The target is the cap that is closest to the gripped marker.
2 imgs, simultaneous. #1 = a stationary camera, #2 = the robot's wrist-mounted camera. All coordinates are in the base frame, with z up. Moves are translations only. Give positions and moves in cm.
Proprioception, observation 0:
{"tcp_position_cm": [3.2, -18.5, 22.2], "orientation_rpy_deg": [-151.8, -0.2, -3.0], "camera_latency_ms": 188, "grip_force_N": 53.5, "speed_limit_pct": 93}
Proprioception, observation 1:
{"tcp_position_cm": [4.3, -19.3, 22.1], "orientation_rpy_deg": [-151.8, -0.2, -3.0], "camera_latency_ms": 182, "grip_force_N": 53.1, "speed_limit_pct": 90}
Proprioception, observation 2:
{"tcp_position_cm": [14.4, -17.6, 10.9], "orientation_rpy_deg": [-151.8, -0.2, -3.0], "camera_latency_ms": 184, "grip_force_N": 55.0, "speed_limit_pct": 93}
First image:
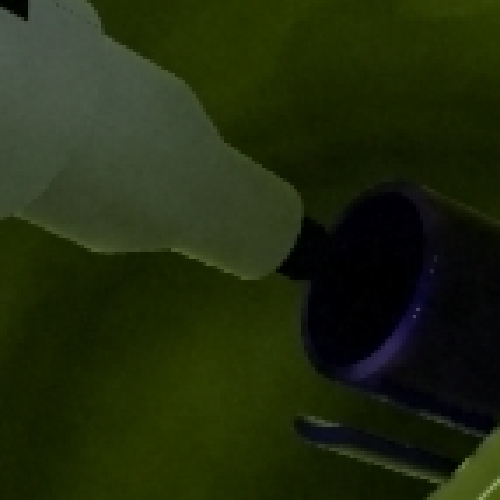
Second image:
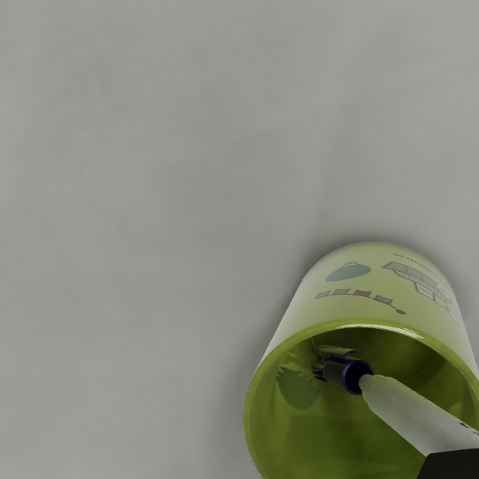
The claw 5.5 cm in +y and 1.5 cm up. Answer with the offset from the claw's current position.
[0.0, 5.5, 1.5]
